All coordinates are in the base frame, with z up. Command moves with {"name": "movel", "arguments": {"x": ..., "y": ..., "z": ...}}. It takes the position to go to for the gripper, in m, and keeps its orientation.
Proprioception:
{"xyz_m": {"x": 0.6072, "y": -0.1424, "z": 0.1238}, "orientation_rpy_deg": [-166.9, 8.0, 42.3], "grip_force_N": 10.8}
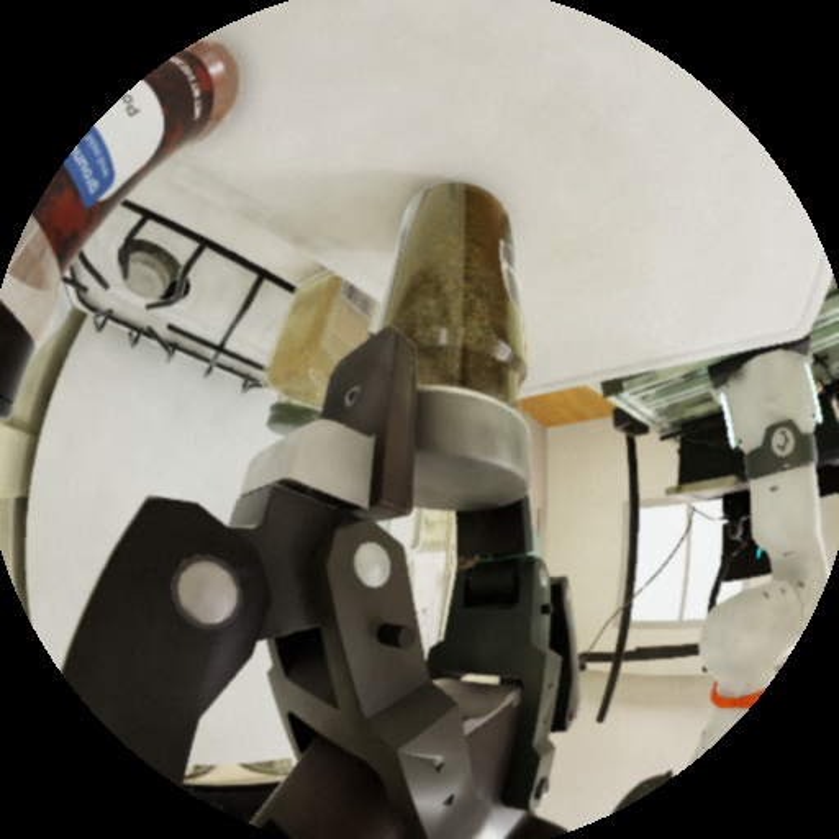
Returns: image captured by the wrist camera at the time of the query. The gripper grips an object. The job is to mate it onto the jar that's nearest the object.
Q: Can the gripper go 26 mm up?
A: {"name": "movel", "arguments": {"x": 0.6072, "y": -0.1424, "z": 0.1498}}
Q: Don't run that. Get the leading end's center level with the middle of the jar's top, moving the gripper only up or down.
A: {"name": "movel", "arguments": {"x": 0.6072, "y": -0.1424, "z": 0.1182}}
